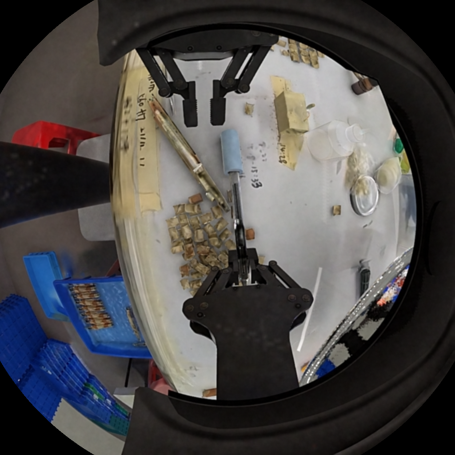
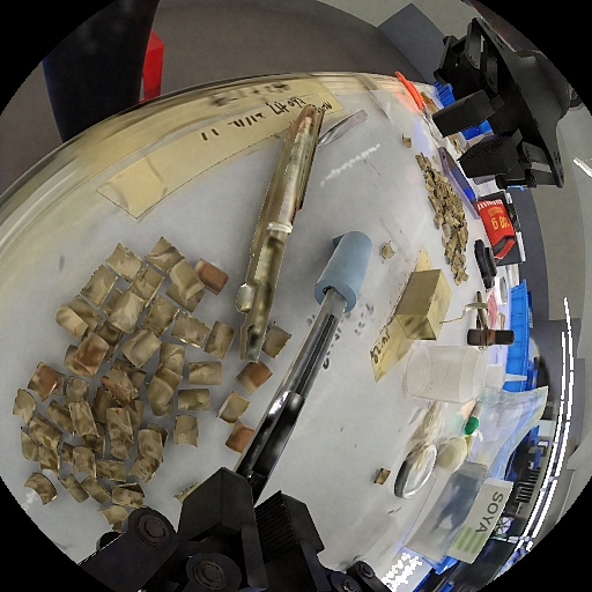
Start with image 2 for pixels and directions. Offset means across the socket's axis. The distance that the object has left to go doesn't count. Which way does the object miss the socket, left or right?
right
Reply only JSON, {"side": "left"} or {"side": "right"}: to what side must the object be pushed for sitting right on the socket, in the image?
{"side": "left"}
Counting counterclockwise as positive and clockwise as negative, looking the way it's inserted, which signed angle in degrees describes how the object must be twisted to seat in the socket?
-11°
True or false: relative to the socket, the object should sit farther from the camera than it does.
True
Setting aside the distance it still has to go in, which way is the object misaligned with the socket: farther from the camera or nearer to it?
Nearer
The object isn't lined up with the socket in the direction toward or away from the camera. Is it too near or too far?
Too near
